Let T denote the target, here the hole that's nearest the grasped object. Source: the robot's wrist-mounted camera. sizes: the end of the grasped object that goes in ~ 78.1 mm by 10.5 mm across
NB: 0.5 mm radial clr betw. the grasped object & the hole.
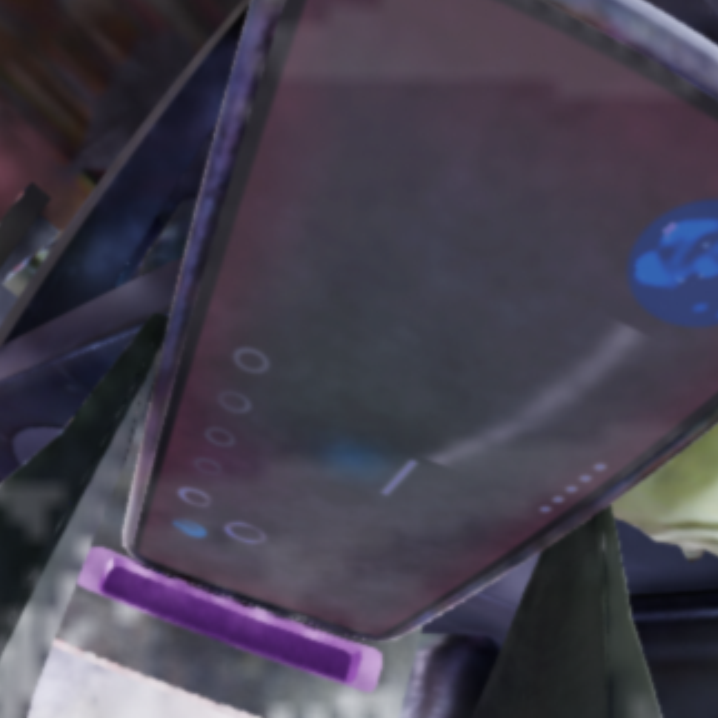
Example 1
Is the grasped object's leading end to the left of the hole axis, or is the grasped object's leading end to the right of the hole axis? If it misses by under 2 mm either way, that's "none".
right
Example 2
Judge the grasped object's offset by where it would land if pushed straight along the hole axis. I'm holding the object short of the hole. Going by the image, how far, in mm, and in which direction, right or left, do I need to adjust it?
5.5 mm, left
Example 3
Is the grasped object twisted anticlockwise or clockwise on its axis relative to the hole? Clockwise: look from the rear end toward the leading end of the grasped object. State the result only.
anticlockwise
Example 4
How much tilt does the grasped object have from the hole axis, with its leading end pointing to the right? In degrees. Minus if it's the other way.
-4.3
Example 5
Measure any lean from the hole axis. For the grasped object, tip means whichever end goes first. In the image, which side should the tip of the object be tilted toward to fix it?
Right
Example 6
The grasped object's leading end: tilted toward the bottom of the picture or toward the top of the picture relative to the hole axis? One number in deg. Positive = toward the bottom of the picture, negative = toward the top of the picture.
4.7
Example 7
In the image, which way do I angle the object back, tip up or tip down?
Tip up
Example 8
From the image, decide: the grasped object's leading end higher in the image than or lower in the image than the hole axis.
higher
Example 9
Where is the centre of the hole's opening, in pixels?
(232, 622)
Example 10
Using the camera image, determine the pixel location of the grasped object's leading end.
(258, 590)
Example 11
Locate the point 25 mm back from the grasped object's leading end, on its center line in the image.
(283, 561)
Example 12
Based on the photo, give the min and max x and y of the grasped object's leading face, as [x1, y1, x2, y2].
[140, 534, 370, 642]
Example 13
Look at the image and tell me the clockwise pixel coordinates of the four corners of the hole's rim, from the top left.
(111, 554), (364, 648), (353, 684), (95, 589)
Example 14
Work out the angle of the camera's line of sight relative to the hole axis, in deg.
12.3°
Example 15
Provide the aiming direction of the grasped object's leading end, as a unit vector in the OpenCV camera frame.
[-0.25, 0.55, 0.80]
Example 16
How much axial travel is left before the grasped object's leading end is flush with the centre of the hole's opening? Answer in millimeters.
Unclear when looking along the axis: roughly 3 to 25 mm. A side view would help.
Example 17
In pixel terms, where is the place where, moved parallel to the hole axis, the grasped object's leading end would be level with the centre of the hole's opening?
(251, 599)
